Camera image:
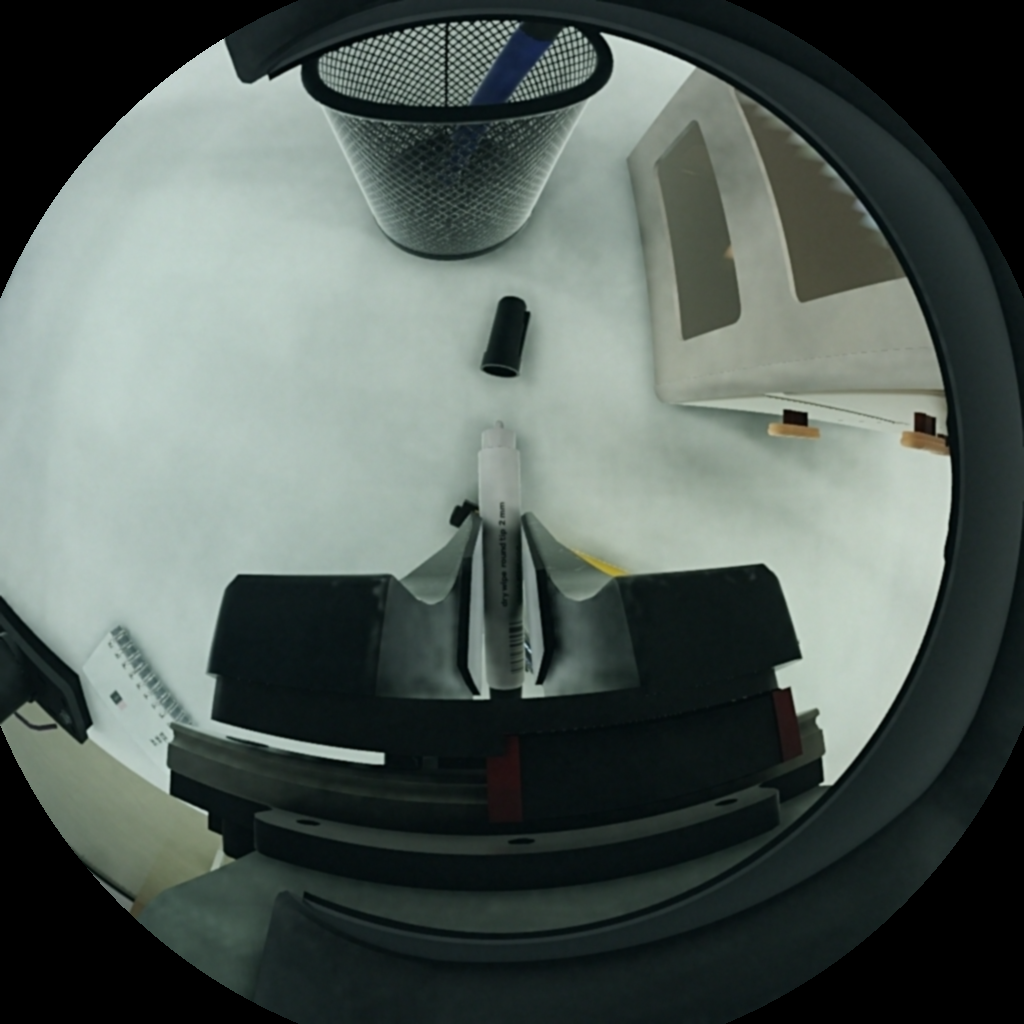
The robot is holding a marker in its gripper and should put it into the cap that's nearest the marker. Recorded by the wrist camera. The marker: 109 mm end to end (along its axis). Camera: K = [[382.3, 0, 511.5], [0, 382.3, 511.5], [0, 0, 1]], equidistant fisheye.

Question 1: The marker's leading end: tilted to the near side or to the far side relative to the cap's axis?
far side
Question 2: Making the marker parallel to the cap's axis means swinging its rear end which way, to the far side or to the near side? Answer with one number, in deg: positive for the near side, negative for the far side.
-10
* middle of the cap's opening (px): x=499, y=371
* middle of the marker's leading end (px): x=499, y=420
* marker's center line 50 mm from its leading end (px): x=502, y=549
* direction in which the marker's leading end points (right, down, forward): [-0.03, -0.99, 0.11]
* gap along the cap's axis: 20.6 mm
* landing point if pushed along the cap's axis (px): x=507, y=371
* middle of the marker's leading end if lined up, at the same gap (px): x=491, y=420
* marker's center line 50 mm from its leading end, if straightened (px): x=478, y=546
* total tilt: 14 degrees
